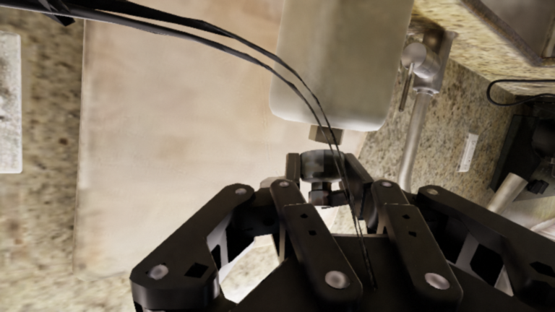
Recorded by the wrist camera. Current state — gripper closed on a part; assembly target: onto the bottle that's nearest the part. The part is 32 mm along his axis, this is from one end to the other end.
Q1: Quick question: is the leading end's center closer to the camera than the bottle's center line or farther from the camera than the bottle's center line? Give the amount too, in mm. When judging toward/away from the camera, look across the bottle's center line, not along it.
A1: Can't tell exactly from this view: probably between 20.0 mm closer and 6.0 mm farther. I'd look again from closer, or from another side.
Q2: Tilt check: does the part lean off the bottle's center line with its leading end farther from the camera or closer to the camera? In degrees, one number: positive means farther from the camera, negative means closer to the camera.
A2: 22
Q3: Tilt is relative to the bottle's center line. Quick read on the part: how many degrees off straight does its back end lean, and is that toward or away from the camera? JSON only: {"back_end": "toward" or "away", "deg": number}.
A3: {"back_end": "toward", "deg": 22}
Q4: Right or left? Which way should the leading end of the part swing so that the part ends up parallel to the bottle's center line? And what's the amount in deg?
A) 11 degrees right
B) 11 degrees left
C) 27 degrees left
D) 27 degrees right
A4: A
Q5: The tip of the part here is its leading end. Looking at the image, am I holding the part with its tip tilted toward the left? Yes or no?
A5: Yes
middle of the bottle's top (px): (324, 141)
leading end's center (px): (321, 154)
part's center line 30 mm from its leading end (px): (321, 206)
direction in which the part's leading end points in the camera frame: [0.05, -0.97, 0.23]
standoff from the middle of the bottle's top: 7.0 mm
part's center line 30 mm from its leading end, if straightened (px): (311, 202)
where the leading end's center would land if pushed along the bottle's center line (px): (324, 142)
